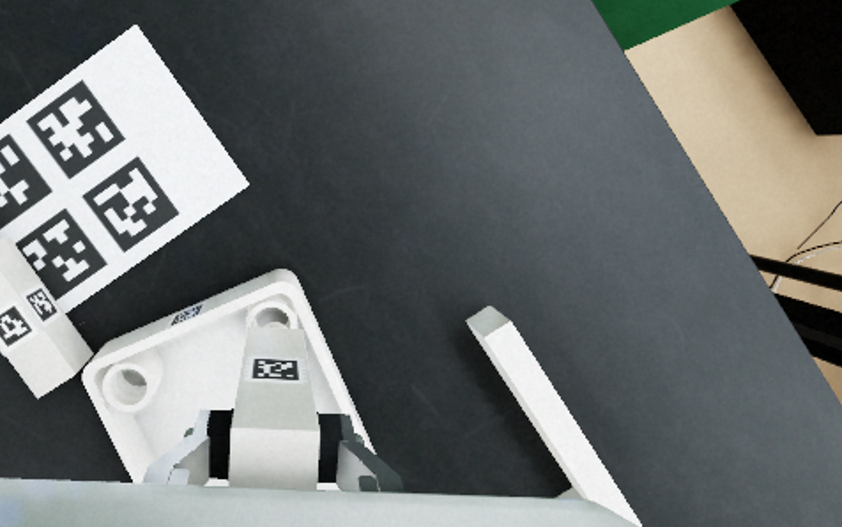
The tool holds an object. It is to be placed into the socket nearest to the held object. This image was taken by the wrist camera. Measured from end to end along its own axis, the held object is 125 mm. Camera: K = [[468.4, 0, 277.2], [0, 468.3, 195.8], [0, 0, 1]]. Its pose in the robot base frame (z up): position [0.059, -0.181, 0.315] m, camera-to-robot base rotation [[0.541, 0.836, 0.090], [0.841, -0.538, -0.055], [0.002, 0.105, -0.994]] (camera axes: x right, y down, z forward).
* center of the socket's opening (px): (271, 325)
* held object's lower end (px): (274, 337)
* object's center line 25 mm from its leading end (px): (274, 354)
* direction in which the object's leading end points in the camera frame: [0.00, -0.06, 1.00]
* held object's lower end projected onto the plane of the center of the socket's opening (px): (274, 330)
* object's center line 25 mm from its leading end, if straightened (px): (274, 356)

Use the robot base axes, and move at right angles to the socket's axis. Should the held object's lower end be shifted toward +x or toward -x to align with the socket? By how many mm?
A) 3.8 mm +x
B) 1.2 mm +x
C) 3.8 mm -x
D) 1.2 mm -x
C

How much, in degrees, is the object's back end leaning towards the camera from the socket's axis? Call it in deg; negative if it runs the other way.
3

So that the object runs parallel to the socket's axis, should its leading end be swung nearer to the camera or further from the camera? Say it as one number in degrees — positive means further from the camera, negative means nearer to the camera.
-3

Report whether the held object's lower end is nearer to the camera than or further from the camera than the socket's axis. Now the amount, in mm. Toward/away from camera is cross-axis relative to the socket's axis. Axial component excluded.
3.2 mm further

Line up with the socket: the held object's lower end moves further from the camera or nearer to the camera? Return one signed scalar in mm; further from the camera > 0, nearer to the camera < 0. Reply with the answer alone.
-3.2

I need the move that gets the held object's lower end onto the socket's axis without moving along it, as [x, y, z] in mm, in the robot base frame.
[-3.8, 0.1, 0.0]

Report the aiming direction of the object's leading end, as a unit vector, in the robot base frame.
[0.04, -0.02, -1.00]
